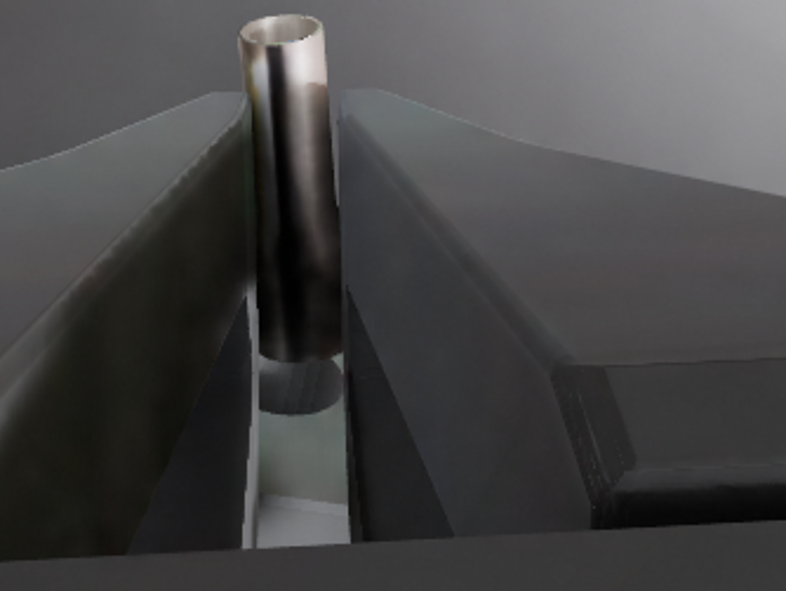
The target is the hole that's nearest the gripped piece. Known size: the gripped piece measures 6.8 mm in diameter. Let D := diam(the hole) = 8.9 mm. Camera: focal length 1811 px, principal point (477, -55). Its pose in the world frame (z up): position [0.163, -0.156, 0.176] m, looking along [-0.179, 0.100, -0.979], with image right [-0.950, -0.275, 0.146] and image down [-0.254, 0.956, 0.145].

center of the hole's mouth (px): (280, 374)
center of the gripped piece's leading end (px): (305, 334)
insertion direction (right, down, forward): [-0.22, 0.91, 0.34]
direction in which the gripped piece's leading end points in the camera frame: [0.04, 0.95, 0.32]
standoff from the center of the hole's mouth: 7.7 mm
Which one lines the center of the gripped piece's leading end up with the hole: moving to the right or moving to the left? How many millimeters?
1.1 mm left
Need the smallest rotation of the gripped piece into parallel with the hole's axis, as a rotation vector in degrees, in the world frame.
[-3, -4, -15]
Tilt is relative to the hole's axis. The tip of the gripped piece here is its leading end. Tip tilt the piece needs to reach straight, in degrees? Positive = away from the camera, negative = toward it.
+2°
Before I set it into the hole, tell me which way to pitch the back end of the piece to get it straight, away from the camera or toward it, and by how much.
Toward the camera by 2°
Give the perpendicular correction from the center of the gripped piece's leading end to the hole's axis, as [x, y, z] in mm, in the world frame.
[0.4, -1.5, -6.3]
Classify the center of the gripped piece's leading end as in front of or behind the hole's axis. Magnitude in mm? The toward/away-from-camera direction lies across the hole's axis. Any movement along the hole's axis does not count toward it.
6.4 mm in front
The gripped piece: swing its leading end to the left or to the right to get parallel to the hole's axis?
left
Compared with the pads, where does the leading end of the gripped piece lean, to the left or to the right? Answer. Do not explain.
right
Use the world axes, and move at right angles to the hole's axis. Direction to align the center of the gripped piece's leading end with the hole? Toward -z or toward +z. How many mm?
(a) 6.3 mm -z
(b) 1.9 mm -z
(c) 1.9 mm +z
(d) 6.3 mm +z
a
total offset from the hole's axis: 6.4 mm
